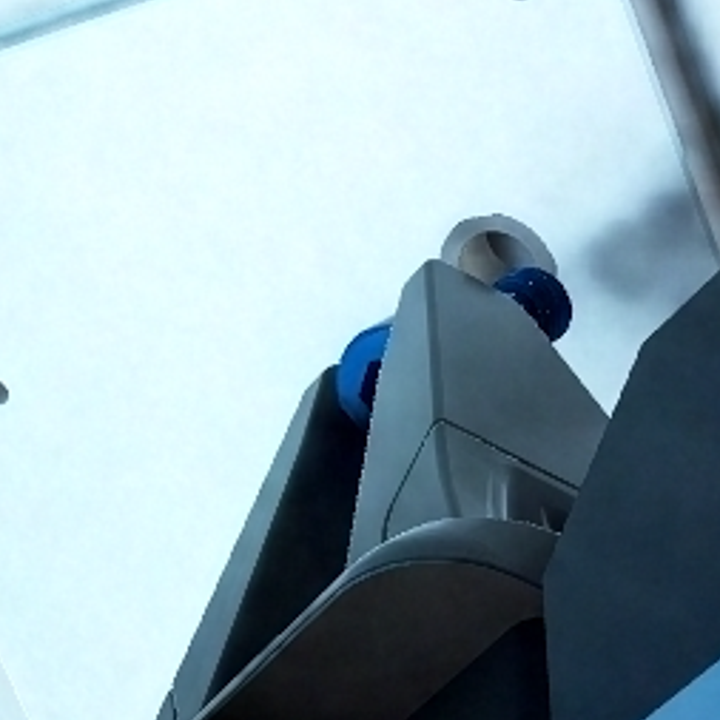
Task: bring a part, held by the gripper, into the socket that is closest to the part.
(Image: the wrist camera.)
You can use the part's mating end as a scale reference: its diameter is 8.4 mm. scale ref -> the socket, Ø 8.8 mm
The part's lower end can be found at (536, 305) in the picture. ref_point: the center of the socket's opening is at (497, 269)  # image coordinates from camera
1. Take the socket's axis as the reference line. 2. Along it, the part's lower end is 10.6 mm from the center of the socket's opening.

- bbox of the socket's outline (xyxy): [458, 231, 536, 306]
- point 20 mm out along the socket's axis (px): (438, 348)
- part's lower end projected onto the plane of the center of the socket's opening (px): (563, 264)
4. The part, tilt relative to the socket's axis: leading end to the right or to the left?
right
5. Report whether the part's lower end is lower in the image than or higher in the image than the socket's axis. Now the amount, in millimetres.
higher, 2 mm
